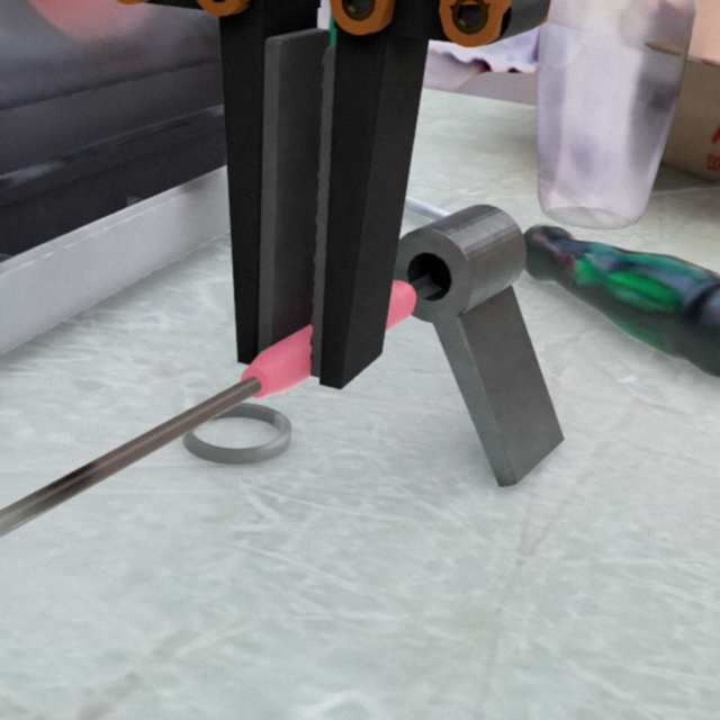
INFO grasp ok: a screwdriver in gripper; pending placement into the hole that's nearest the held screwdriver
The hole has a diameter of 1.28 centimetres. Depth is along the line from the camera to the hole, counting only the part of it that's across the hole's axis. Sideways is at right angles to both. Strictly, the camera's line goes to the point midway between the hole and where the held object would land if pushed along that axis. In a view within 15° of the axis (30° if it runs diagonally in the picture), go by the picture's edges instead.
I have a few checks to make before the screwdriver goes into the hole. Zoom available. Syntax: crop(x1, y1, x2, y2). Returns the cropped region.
crop(360, 200, 480, 320)
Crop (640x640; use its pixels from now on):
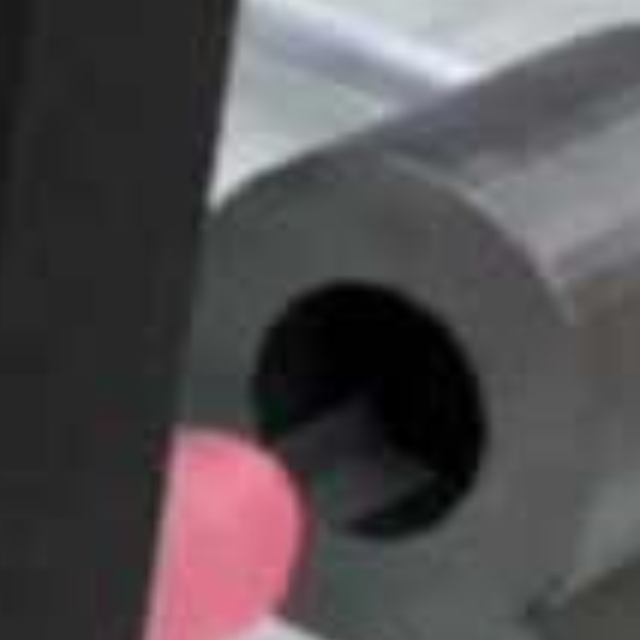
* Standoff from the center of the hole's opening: 12.2 mm
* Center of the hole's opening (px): (367, 411)

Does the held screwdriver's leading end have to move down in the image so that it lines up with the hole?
No
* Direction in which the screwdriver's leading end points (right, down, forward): [0.44, -0.27, 0.86]
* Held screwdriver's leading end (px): (231, 513)
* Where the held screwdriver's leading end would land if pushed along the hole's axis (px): (361, 445)

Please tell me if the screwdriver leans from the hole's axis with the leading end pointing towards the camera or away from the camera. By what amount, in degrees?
Away, 7.5°

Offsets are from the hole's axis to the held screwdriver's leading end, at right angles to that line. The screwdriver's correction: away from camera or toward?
Toward the camera.

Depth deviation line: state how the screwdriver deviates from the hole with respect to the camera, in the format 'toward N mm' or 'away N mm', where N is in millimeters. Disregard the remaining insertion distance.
away 1.1 mm
